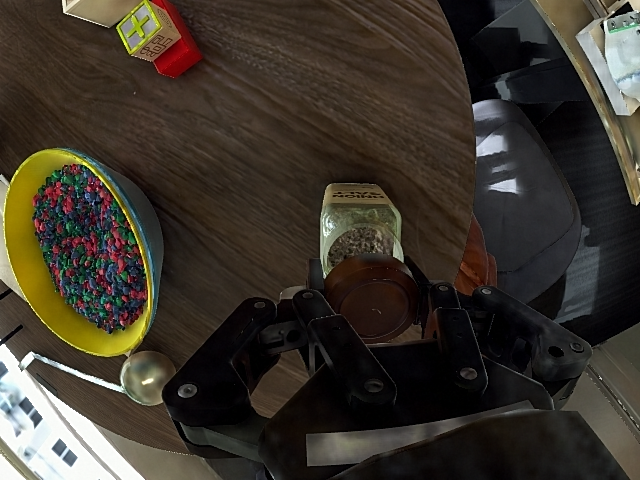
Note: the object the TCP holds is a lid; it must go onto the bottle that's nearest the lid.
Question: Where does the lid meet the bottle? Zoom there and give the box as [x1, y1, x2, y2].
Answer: [250, 170, 470, 390]
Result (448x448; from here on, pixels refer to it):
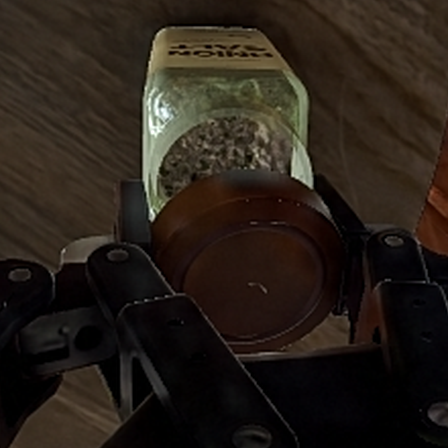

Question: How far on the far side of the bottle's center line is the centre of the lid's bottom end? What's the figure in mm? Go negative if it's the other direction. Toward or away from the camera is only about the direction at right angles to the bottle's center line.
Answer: +13.5

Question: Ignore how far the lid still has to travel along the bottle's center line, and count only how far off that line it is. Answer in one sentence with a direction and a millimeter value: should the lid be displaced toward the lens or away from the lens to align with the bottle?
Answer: It should be displaced 13.5 mm toward the lens.

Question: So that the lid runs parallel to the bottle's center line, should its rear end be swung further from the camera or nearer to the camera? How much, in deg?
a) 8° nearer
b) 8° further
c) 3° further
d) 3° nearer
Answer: a

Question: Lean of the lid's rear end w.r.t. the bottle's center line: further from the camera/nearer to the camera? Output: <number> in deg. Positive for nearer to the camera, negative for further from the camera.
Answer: -8

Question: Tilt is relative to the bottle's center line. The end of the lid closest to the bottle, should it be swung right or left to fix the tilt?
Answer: It should be swung right.

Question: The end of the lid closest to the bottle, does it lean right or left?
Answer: It leans left.
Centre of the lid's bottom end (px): (240, 253)
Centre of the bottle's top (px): (231, 188)
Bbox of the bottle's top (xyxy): [149, 108, 313, 260]
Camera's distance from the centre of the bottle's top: 15.2 cm
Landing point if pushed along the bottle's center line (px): (238, 239)
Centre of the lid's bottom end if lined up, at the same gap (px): (233, 200)
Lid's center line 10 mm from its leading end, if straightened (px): (244, 275)
